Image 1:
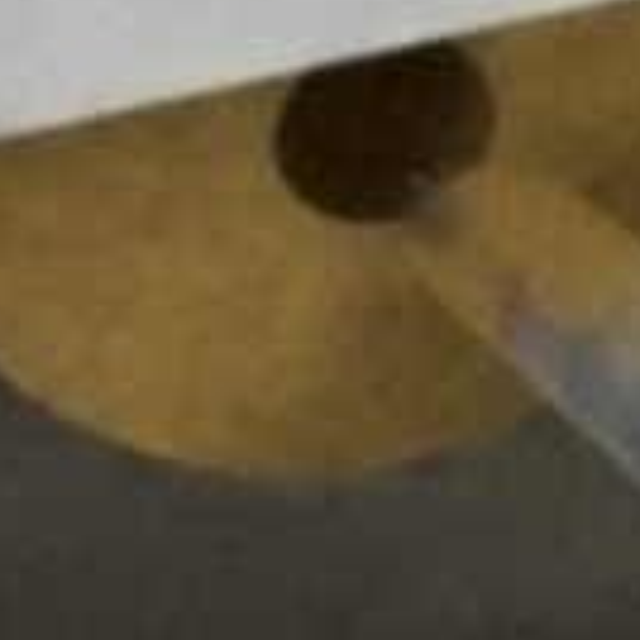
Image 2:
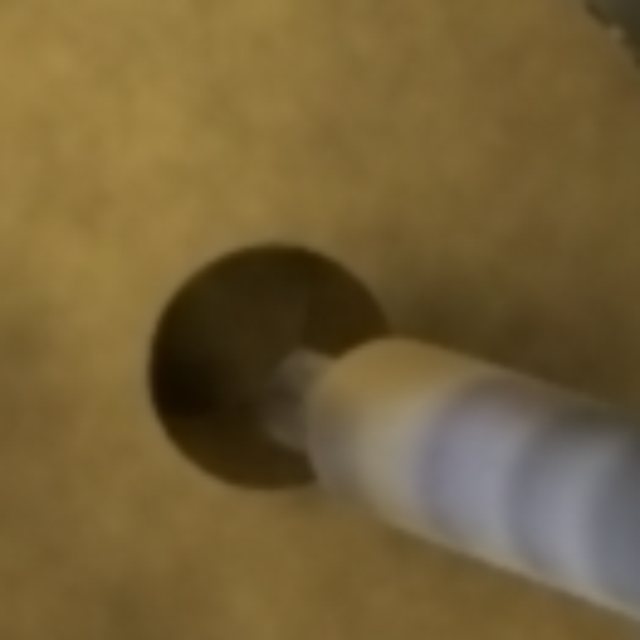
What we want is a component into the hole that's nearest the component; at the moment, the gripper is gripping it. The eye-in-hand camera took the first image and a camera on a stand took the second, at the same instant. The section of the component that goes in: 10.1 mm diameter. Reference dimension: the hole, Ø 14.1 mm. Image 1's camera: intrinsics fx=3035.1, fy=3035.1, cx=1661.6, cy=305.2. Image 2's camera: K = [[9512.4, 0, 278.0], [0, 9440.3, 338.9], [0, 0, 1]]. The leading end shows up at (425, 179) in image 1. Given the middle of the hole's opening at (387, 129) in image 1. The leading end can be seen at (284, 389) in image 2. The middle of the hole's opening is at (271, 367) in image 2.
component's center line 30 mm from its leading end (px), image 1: (597, 318)
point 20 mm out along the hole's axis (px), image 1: (497, 288)
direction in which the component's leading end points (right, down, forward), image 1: [-0.62, -0.30, 0.72]
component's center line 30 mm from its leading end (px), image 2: (520, 474)
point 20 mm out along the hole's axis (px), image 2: (335, 421)
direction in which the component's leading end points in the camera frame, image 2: [-0.42, -0.15, 0.90]
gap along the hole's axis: 6 mm
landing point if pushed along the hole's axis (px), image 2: (265, 373)
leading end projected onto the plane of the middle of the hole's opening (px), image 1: (392, 133)
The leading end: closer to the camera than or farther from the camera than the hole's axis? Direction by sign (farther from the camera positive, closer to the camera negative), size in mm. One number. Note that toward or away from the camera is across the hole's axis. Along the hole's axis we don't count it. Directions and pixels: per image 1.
0
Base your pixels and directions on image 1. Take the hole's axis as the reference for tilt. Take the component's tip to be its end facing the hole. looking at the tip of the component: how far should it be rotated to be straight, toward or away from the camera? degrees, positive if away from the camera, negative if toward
-13.1°
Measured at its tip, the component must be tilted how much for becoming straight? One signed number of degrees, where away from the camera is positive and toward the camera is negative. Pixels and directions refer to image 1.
-13.1°
